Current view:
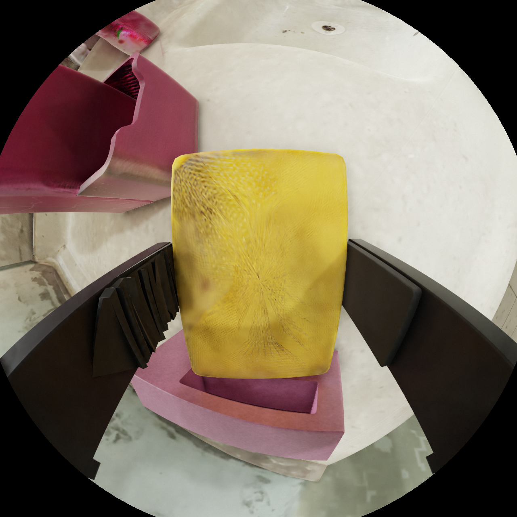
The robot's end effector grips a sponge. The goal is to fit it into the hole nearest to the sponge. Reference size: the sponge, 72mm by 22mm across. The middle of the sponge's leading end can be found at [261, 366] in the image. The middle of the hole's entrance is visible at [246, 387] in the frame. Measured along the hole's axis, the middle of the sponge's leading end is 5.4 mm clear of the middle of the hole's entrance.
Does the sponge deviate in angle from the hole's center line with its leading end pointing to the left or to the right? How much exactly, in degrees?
0 degrees
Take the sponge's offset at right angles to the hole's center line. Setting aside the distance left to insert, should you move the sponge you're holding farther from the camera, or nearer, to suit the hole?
Nearer
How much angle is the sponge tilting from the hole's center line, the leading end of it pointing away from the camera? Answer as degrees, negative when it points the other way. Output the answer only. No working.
1
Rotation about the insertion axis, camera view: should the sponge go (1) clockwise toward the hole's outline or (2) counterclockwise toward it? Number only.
1
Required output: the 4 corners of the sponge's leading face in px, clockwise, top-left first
[204, 352], [317, 351], [327, 374], [194, 376]
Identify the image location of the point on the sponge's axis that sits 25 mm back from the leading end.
[260, 329]
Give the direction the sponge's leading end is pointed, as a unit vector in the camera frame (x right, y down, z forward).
[0.01, 0.98, 0.17]
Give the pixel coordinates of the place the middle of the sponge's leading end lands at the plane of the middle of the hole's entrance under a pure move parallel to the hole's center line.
[261, 373]
